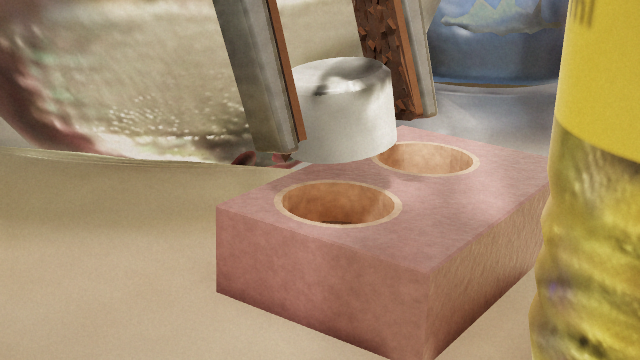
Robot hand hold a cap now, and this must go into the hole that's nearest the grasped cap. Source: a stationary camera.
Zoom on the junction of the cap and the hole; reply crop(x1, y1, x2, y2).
crop(190, 10, 470, 290)
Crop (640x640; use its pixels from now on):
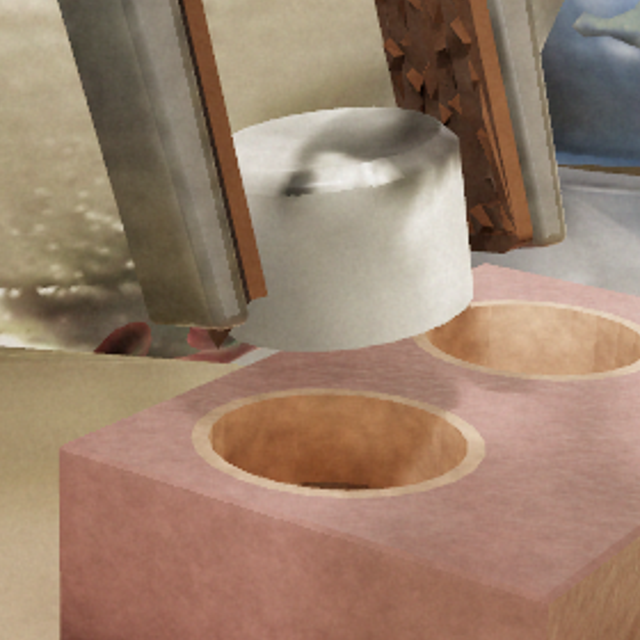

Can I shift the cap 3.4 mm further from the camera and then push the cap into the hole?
Not yet. That move goes the wrong way. Swing the cap's upper end 9.1° to the right and 2.7° further from the camera, pivoting on its lower end. Shift the cap 3.4 mm nearer to the camera. Then push it straight in.

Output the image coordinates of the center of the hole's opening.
[338, 439]

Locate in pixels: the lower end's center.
[346, 303]

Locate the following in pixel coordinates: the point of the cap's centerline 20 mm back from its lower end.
[325, 138]

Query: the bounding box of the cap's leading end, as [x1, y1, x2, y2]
[219, 260, 472, 351]

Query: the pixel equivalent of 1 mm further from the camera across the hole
3.1

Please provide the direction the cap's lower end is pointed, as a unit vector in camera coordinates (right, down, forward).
[0.12, 0.92, 0.38]

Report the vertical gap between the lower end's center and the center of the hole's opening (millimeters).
15.8 mm

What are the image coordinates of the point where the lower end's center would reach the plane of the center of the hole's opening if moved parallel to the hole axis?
[340, 428]

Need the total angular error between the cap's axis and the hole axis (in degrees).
9.5°
